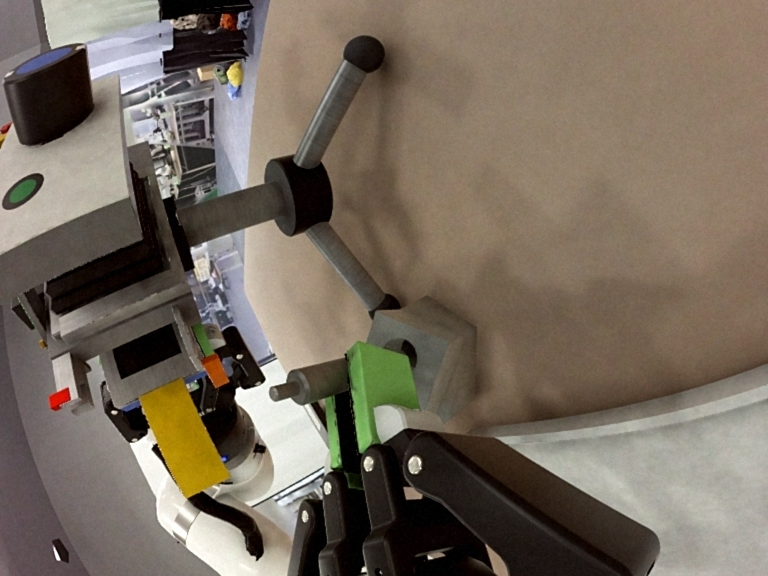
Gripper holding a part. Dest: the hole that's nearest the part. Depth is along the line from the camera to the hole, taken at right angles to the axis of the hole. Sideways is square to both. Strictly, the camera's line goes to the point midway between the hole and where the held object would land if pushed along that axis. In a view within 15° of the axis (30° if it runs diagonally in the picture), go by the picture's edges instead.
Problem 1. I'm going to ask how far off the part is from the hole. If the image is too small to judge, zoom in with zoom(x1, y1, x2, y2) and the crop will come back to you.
zoom(360, 320, 460, 420)
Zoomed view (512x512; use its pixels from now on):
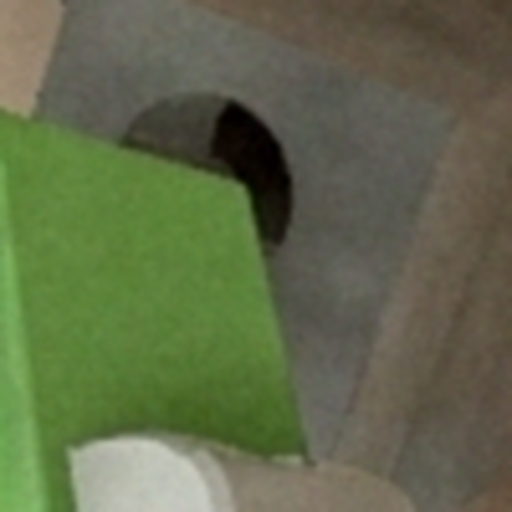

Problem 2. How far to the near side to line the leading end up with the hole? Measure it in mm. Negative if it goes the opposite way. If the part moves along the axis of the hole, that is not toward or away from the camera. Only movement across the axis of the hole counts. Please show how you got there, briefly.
Leading end at (218, 184), hole at (199, 191)
Gap along the axis ≈ 1.8 mm
Pushed straight in, it lands at (226, 181)
Its miss has a component of 28.6 px to the near side
Scale that way ≈ 10.13 px/mm
Offset = 28.6 / 10.13 = 2.8 mm
So: -2.8

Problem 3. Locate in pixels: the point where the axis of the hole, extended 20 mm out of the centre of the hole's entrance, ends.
(88, 227)

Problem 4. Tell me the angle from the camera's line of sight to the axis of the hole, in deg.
27

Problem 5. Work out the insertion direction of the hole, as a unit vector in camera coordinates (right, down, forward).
[0.47, 0.04, 0.88]
